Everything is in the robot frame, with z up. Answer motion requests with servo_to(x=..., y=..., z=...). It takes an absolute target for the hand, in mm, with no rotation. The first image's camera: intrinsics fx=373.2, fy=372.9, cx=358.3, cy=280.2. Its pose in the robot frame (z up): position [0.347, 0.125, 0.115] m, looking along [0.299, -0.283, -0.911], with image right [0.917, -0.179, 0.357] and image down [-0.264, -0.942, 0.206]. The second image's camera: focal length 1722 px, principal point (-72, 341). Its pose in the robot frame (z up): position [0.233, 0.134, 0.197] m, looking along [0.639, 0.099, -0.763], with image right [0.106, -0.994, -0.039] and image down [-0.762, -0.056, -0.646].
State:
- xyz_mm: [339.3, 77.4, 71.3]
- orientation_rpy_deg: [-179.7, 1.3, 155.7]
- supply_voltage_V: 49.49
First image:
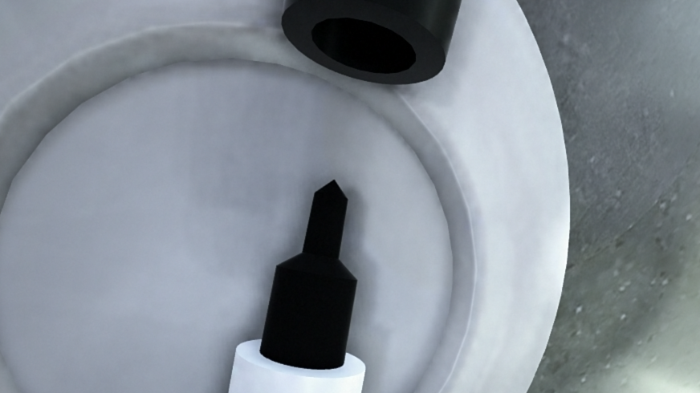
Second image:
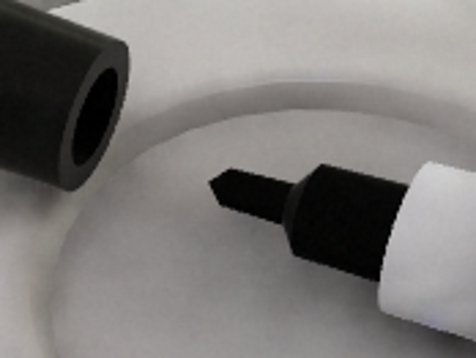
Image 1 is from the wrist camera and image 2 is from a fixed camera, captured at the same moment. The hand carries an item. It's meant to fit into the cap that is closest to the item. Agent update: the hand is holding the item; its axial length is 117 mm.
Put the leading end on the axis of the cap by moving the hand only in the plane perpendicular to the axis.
servo_to(x=338.5, y=77.7, z=75.6)
